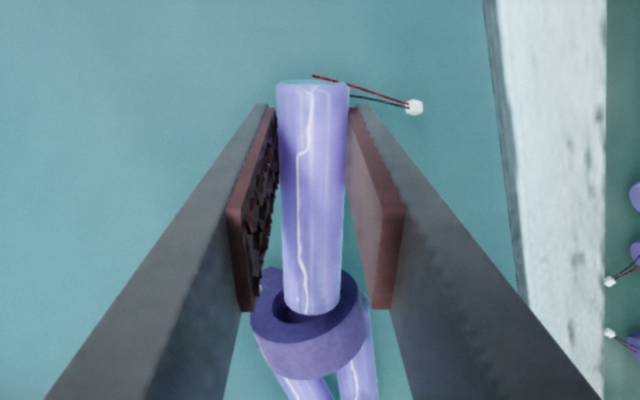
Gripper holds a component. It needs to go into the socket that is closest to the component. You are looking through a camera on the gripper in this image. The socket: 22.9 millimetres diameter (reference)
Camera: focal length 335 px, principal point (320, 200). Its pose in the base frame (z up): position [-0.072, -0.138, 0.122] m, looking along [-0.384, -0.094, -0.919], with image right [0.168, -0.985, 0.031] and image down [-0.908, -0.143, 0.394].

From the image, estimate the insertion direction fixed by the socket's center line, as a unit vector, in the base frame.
[-0.92, -0.40, 0.00]

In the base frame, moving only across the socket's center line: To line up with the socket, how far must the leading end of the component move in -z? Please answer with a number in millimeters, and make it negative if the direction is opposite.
6.7

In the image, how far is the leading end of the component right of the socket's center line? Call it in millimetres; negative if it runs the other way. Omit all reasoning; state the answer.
2.9

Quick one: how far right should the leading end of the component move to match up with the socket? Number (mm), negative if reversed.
-2.9

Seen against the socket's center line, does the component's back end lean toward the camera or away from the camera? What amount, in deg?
toward, 4°

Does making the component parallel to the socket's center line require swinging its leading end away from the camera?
no

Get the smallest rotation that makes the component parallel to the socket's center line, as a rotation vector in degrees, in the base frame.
[0, 1, 15]

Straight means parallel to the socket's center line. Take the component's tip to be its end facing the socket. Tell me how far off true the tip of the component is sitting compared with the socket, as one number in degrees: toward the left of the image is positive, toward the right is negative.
14°

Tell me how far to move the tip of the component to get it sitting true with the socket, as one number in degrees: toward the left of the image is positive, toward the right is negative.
-14°

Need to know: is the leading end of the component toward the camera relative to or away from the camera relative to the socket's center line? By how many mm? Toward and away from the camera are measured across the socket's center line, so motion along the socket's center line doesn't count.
toward, 7.5 mm
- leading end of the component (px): (311, 298)
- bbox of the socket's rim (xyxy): [271, 277, 334, 323]
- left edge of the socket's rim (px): (271, 310)
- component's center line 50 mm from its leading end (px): (312, 149)
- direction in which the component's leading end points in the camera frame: [-0.02, 0.92, 0.40]
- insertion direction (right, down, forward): [0.24, 0.89, 0.39]
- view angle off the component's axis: 50°
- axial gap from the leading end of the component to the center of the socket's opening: 4.9 mm
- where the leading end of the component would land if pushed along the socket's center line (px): (315, 309)
